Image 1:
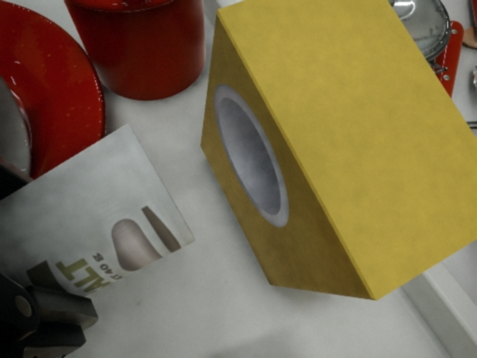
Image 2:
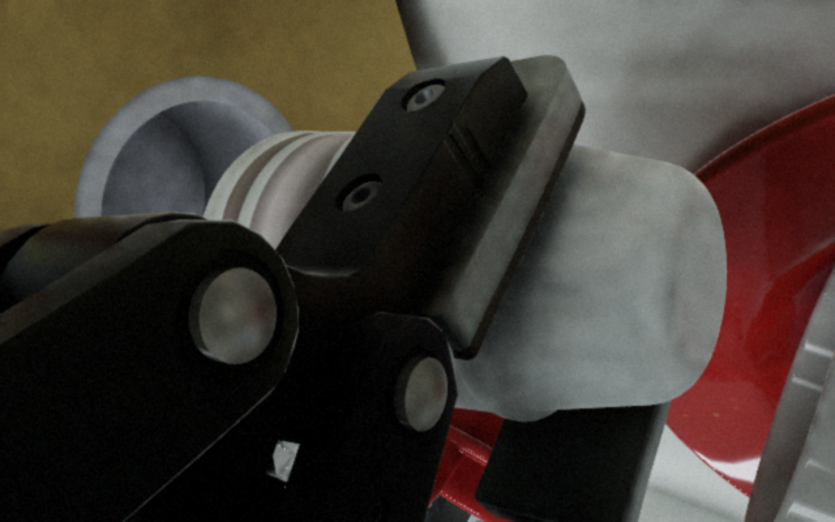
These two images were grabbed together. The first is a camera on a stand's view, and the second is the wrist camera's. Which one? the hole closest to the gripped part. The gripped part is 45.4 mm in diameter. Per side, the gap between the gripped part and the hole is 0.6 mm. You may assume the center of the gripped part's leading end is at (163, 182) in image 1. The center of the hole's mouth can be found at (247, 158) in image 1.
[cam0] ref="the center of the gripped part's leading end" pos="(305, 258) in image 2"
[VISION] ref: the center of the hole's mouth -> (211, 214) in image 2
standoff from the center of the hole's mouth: 31.5 mm
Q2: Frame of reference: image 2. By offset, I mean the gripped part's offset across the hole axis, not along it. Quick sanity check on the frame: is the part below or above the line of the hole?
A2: Below
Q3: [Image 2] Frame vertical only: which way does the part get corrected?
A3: Toward the top
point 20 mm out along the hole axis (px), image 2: (270, 226)
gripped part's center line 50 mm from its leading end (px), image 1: (22, 260)
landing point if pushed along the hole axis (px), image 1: (244, 147)
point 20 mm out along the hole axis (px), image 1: (198, 180)
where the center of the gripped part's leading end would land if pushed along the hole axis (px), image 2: (207, 236)
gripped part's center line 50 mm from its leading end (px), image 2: (551, 275)
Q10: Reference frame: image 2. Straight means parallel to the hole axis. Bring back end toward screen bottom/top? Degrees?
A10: Toward screen bottom, 6°
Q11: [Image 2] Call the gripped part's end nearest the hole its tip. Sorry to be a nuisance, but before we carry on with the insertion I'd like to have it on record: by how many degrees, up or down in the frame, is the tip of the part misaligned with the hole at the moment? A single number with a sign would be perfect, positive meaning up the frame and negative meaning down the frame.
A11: -6°
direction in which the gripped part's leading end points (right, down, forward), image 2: [-0.77, -0.05, 0.64]
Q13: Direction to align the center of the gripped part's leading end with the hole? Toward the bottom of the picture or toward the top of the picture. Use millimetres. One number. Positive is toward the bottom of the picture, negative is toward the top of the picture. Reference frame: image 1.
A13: 4.1
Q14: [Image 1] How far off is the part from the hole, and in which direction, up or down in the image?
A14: 4.1 mm up
